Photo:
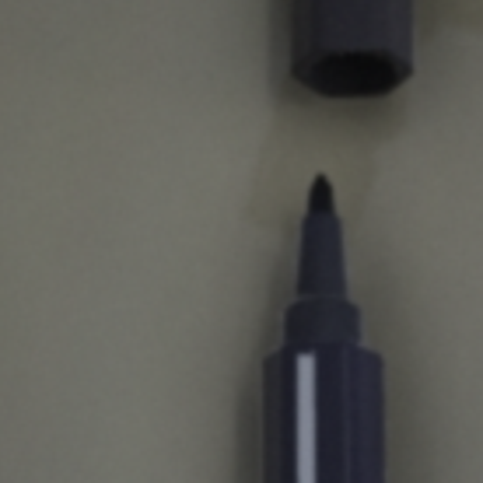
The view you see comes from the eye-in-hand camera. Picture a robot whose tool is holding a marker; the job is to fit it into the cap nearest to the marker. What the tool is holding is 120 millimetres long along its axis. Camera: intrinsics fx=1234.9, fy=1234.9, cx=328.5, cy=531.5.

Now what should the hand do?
Tilt the marker's tail end 3.5° away from the camera, pivoting on its leading end. Move the marker 3 mm right. Then slide it straight in.

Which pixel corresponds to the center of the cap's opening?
(352, 74)

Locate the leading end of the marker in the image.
(320, 172)

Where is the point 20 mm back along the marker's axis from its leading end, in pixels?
(322, 382)

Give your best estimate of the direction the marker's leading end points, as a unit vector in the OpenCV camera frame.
[-0.01, -0.99, 0.16]

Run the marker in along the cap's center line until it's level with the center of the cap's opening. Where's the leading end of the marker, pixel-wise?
(321, 73)
